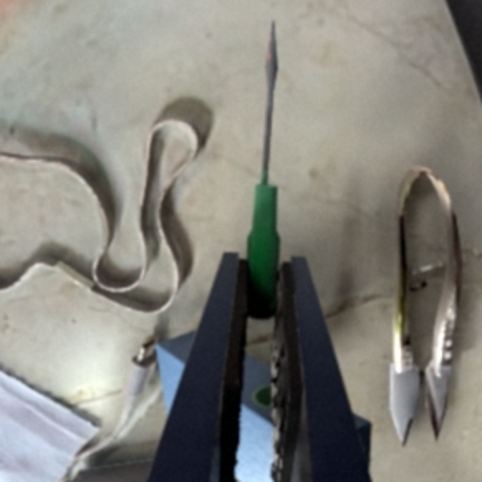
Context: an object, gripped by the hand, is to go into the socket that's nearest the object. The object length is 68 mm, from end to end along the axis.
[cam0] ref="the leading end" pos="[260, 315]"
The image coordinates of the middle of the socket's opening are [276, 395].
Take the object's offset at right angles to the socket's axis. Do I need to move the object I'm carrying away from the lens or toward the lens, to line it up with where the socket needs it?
I need to move it away from the lens.

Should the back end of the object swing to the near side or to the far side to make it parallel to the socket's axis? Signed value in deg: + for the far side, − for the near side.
-0.9

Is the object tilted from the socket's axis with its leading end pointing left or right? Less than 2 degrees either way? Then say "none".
Left

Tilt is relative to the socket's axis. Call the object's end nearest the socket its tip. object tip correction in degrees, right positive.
6.6

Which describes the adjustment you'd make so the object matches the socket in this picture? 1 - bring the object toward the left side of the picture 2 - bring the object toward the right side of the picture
2

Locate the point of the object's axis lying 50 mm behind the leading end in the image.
[270, 101]

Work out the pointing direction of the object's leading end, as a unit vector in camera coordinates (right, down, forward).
[-0.04, 0.95, 0.31]

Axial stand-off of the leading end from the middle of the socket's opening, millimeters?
26.0 mm

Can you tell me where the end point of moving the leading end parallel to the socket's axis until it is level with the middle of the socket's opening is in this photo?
[266, 407]

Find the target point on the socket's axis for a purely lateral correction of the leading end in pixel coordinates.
[270, 306]

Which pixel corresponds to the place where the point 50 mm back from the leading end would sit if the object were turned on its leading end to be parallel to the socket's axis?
[244, 101]
